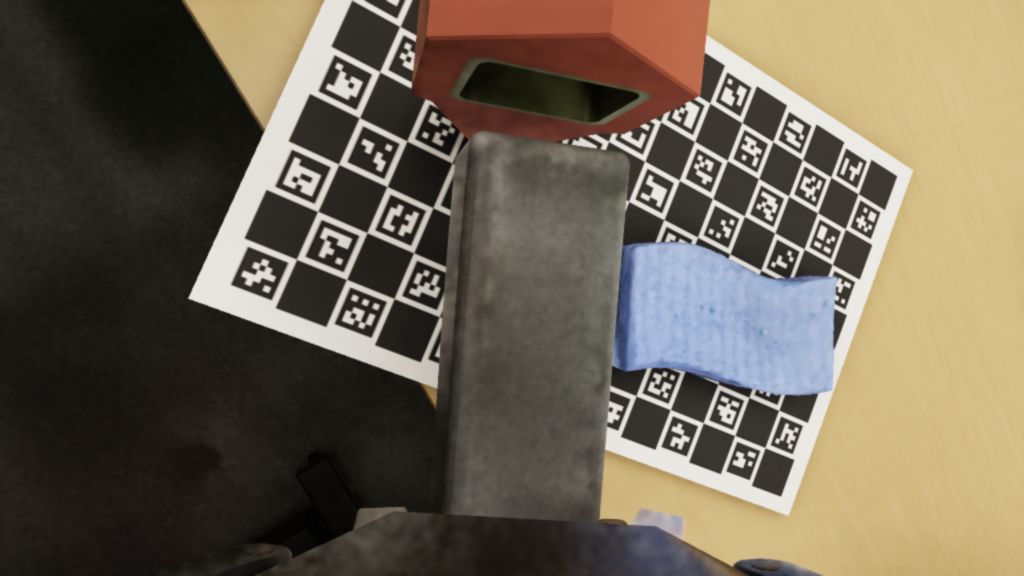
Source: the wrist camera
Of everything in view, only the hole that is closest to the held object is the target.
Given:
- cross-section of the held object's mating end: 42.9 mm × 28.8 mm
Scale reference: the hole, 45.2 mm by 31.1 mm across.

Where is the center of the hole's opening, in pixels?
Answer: [545, 96]
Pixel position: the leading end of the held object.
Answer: [539, 151]
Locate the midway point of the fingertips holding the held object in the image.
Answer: [508, 554]
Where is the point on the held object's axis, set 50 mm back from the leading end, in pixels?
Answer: [523, 333]
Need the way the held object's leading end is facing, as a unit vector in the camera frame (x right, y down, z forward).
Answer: [0.09, -1.00, -0.01]
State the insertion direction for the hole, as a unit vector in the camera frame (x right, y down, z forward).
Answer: [0.10, -1.00, -0.01]
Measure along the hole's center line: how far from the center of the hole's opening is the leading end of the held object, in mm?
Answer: 16.8 mm
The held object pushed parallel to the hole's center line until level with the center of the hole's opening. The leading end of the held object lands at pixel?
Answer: [545, 89]
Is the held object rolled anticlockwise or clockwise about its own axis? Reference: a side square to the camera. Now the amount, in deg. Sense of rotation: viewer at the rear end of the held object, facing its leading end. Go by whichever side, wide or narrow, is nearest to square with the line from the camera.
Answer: Clockwise, 16°
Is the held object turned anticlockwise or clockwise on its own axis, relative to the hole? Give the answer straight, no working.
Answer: Anticlockwise
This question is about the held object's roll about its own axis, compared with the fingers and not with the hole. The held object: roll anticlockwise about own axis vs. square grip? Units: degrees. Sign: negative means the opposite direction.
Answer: -14
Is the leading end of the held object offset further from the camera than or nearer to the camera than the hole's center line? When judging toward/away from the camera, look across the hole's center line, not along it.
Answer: Nearer
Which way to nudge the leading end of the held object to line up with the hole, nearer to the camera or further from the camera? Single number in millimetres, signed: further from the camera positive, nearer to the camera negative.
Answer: 5.3
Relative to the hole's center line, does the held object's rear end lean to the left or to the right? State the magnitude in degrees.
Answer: Right, 1°
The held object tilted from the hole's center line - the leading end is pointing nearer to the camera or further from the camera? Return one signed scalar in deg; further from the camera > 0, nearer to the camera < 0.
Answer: 0
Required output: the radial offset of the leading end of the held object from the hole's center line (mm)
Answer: 5.3 mm
